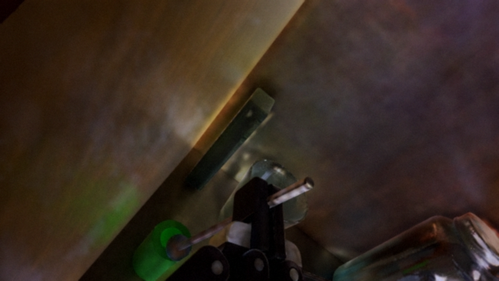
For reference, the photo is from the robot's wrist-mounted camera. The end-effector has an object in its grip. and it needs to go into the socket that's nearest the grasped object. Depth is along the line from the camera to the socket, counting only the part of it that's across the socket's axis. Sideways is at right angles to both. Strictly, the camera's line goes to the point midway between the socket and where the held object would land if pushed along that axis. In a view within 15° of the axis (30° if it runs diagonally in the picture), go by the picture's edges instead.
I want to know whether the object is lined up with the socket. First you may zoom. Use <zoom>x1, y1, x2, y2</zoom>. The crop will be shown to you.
<zoom>90, 151, 220, 281</zoom>
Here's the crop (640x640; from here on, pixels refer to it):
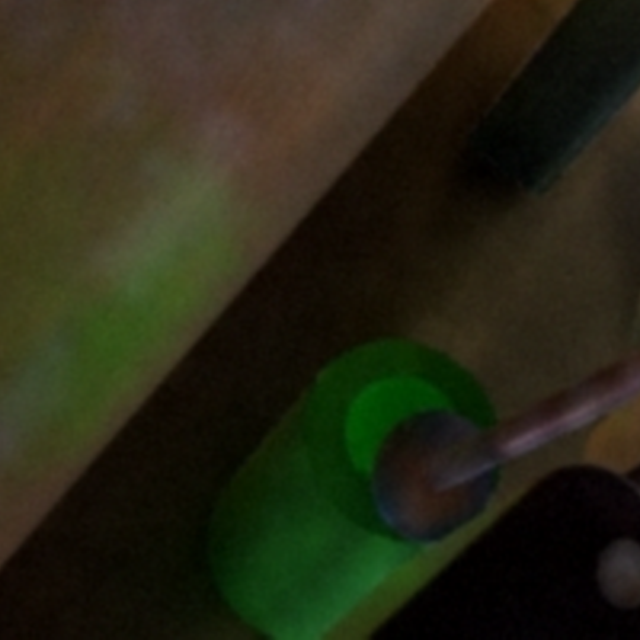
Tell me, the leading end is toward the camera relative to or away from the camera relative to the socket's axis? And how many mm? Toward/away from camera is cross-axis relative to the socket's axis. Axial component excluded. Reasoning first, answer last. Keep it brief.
Leading end at (431, 476), socket at (407, 436)
Gap along the axis ≈ 4.4 mm
Pushed straight in, it lands at (418, 488)
Its miss has a component of 27.4 px toward the camera
Scale that way ≈ 5.91 px/mm
Offset = 27.4 / 5.91 = 4.6 mm
Final answer: 4.6 mm toward
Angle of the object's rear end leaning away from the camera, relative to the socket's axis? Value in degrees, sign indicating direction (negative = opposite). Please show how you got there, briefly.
Leading end at (431, 476)
50 mm back along its center line: (591, 396)
If it were straight, that would be at (599, 312)
The difference has a component of 56.9 px toward the camera
At about 6.08 px/mm, that's 56.9 / 6.08 = 9.4 mm
Its rear end leans asin(9.4 / 50) = 11° that way, so its leading end points away from the camera
Final answer: -11
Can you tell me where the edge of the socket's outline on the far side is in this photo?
(447, 397)
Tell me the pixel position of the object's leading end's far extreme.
(475, 433)
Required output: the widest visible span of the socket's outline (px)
129
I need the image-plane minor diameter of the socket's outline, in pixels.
115
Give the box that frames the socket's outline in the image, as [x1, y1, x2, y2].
[345, 376, 466, 500]
